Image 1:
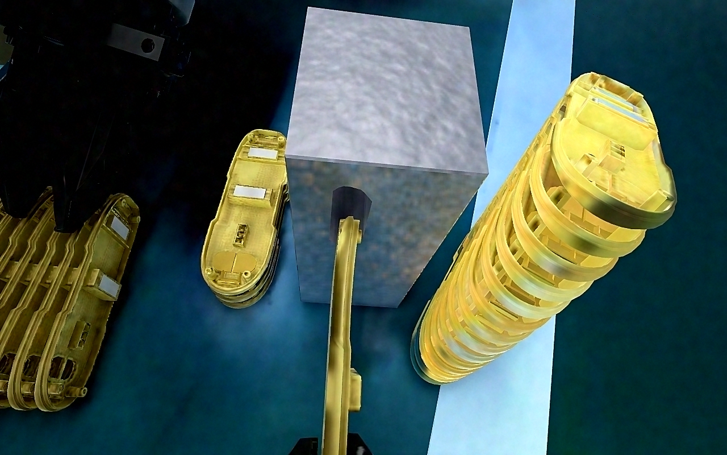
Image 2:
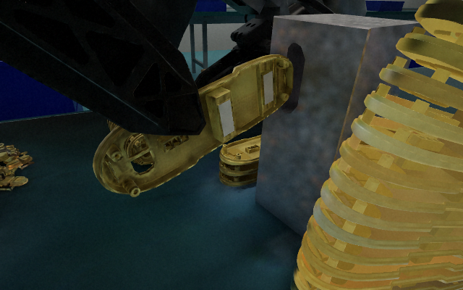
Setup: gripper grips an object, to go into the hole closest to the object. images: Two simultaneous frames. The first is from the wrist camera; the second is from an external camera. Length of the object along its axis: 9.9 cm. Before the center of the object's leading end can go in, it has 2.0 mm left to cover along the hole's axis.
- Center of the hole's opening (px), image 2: [292, 81]
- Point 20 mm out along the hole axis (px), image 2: [265, 87]
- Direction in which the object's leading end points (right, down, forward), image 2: [0.75, -0.48, 0.46]
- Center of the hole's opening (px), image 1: [349, 219]

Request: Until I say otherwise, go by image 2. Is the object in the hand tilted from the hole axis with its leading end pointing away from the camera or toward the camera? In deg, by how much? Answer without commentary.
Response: Toward, 4°
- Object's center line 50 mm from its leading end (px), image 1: [339, 401]

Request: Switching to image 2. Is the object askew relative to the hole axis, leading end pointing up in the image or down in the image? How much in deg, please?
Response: Up, 11°

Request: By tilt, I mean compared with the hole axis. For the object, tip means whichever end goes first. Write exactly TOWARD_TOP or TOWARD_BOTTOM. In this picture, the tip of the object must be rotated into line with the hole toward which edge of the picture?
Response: TOWARD_BOTTOM
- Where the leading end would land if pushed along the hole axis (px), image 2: [293, 75]
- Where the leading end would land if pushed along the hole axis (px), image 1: [349, 214]
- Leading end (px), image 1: [349, 220]
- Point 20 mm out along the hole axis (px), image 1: [345, 281]

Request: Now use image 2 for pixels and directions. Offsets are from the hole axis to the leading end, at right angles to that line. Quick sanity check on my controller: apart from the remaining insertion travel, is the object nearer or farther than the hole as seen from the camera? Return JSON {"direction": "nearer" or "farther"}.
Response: {"direction": "nearer"}
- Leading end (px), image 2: [290, 75]
